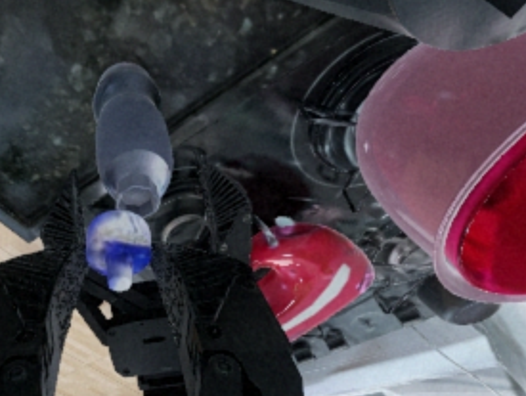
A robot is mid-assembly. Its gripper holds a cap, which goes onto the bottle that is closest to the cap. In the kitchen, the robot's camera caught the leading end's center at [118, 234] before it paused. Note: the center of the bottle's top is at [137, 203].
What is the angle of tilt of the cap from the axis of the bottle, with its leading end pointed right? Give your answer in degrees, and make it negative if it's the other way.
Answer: 1

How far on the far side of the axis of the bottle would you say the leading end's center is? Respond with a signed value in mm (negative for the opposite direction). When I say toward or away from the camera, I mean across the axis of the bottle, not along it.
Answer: -5

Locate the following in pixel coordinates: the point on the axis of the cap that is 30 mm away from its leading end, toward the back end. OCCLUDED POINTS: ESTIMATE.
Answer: [119, 282]

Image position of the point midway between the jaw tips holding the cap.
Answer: [118, 240]

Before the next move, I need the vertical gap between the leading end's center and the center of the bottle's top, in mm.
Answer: 30 mm

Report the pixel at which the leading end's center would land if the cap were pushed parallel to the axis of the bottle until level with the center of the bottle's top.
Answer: [116, 197]

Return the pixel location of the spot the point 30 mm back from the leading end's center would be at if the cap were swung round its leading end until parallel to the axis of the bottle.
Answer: [120, 282]
